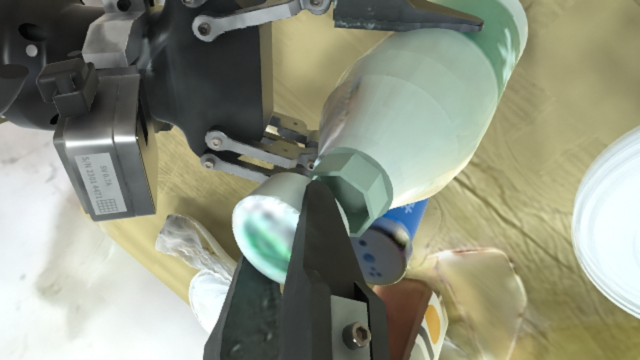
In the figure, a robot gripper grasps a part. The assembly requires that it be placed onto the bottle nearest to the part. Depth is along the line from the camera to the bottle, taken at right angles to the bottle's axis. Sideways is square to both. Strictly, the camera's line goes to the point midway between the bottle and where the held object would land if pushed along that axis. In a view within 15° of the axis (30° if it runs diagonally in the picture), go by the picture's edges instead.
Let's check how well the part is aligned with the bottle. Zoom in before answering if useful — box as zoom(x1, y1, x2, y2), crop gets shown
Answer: zoom(180, 90, 400, 310)
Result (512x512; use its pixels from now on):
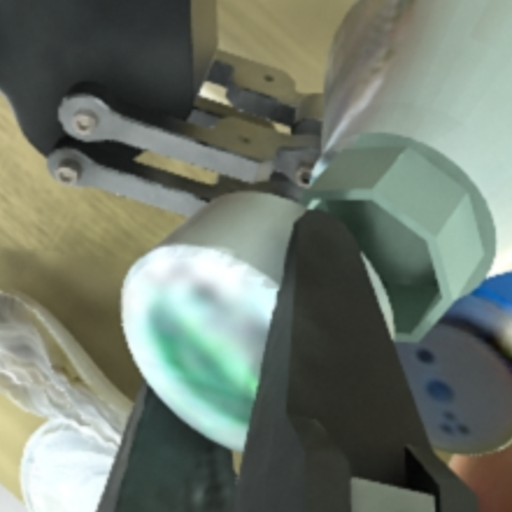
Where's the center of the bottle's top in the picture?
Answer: (362, 268)
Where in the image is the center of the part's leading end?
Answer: (286, 294)
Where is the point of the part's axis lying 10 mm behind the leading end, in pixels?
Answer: (243, 340)
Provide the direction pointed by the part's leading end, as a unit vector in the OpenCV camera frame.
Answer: [0.48, -0.48, 0.73]
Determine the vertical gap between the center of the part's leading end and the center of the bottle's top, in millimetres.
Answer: 9
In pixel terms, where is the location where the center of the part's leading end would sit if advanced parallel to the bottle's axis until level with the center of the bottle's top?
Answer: (319, 253)
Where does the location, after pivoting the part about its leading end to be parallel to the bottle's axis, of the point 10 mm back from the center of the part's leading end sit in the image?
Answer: (247, 343)
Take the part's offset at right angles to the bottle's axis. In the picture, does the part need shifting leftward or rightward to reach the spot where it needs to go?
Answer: It needs shifting rightward.
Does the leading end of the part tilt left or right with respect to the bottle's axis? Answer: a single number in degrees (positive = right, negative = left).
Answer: +3
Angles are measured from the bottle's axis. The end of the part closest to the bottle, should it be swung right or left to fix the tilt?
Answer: It should be swung left.
